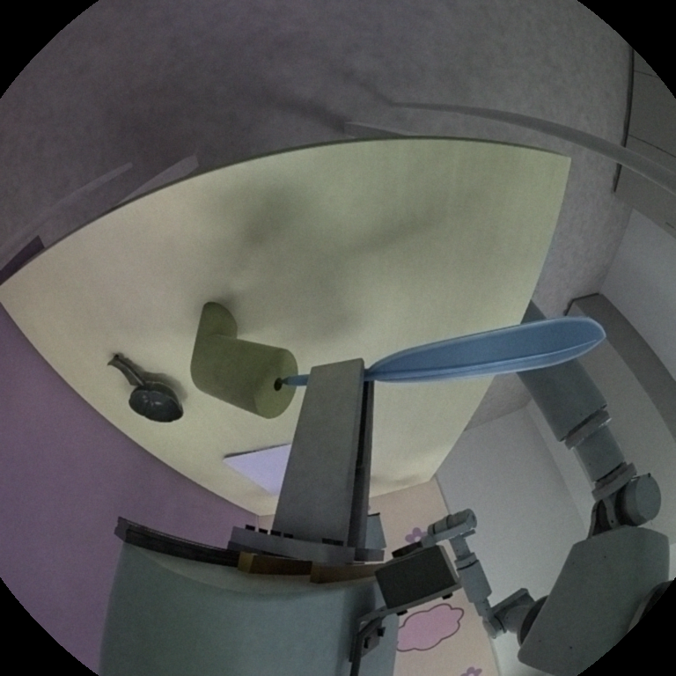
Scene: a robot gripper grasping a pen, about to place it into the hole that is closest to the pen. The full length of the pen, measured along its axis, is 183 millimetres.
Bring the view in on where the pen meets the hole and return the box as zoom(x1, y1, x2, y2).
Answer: zoom(230, 320, 330, 420)
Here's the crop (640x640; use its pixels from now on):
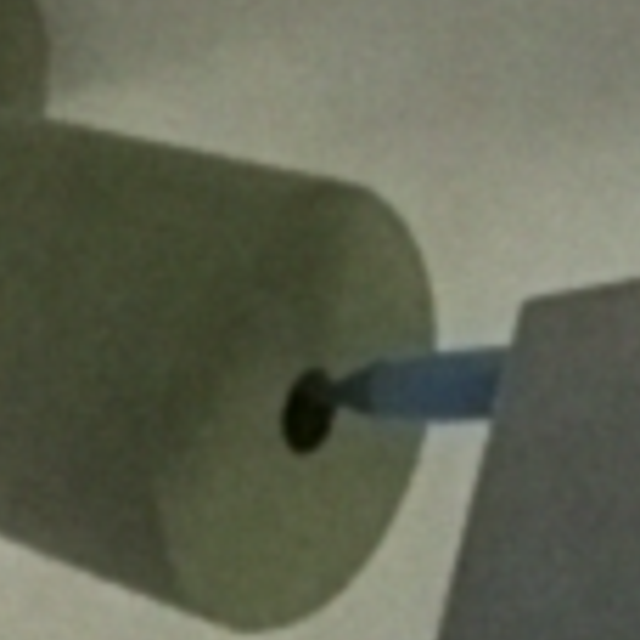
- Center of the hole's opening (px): [309, 412]
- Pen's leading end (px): [313, 396]
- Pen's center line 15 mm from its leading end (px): [437, 386]
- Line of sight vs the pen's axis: 51°
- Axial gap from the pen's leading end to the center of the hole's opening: 0.14 cm
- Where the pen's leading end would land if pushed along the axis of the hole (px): [302, 393]
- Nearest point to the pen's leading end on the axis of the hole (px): [320, 415]
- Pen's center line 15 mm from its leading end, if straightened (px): [440, 432]
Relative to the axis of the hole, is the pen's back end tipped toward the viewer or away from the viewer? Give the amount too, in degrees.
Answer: Toward, 6°
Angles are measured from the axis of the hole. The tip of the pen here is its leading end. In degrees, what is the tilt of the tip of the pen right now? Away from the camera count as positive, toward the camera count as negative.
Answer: +6°
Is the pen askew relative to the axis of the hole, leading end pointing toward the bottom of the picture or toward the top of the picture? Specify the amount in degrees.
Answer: Down, 16°
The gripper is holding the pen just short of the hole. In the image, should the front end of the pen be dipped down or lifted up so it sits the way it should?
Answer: up
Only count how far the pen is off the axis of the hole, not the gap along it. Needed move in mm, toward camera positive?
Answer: -2.1 mm
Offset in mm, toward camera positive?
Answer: 2.1 mm
